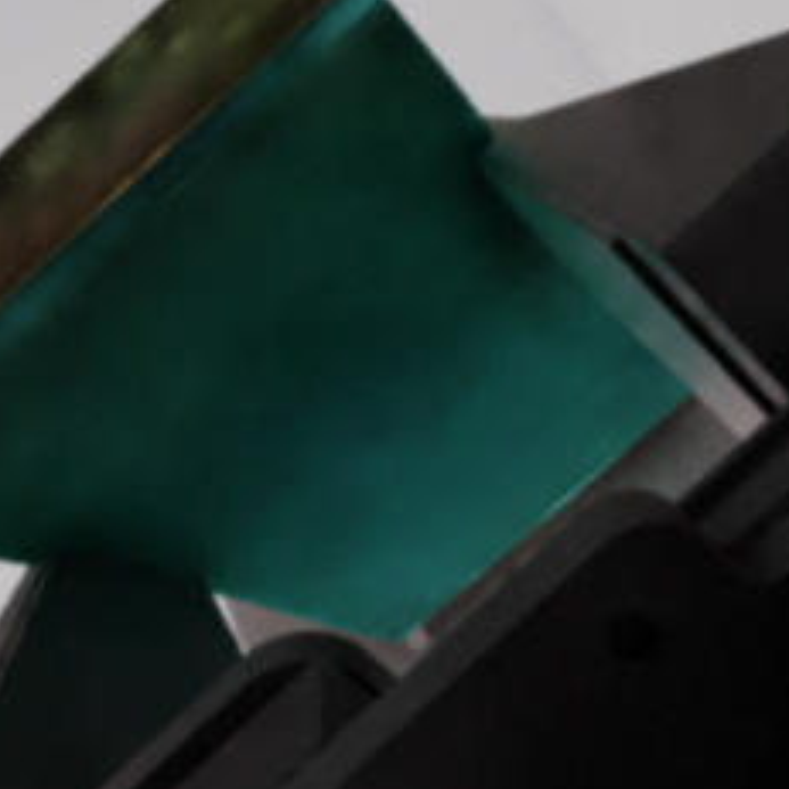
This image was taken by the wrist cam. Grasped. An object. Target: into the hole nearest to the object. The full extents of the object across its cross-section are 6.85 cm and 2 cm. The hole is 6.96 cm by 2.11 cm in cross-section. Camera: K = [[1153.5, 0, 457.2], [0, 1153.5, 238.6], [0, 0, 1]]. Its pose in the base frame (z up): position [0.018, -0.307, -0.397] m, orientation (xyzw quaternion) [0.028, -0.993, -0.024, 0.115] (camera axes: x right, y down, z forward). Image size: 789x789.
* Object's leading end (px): [522, 466]
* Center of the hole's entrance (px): [527, 468]
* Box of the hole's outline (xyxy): [341, 287, 723, 652]
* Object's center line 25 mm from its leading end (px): [458, 430]
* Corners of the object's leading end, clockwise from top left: [344, 550], [640, 292], [715, 376], [399, 646]
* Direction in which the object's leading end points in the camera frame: [0.43, 0.38, 0.82]
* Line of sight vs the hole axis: 12°

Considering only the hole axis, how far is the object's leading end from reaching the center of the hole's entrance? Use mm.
Hard to tell when looking along the axis: roughly 0 to 20 mm. A side view would settle it.
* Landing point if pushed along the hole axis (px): [526, 467]
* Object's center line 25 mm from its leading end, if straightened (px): [487, 461]

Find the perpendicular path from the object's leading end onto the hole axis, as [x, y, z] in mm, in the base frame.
[-0.2, 0.1, 0.1]

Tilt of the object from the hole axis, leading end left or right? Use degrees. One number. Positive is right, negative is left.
10

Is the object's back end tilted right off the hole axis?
No

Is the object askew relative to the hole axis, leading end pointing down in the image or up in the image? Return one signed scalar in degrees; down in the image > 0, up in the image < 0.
11

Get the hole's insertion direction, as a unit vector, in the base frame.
[-0.48, 0.24, -0.85]

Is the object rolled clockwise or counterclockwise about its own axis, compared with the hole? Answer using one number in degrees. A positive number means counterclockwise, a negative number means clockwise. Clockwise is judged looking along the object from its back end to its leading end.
-1

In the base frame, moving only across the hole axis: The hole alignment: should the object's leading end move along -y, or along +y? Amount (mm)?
0.1 mm +y

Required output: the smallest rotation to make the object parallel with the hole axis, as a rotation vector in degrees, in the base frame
[-9, -12, 2]
